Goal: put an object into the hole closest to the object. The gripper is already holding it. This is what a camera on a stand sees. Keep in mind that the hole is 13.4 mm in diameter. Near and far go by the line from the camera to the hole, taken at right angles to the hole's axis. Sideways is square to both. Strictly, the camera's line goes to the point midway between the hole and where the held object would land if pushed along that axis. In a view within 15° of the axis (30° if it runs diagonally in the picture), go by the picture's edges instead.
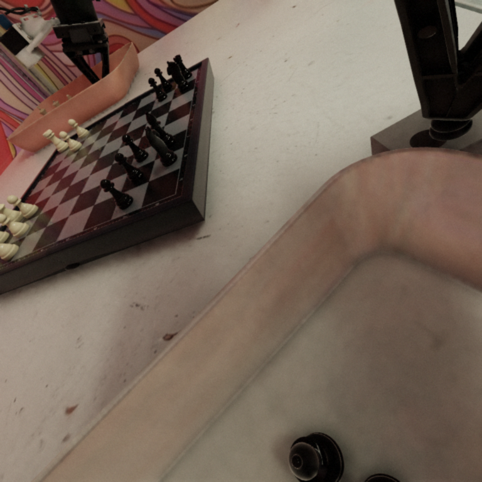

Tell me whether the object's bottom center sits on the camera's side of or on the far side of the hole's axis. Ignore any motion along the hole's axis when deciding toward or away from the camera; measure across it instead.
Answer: camera's side
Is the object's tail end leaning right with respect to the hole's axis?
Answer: no
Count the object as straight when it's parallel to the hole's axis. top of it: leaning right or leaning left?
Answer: left
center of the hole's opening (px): [428, 139]
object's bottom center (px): [449, 129]
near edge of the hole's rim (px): [426, 150]
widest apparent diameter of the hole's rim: 39 px
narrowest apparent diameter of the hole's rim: 20 px
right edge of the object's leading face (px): [472, 126]
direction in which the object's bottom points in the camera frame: [0.48, 0.57, 0.67]
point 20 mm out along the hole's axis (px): [432, 94]
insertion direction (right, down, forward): [0.42, 0.56, 0.71]
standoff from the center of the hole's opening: 8.6 mm
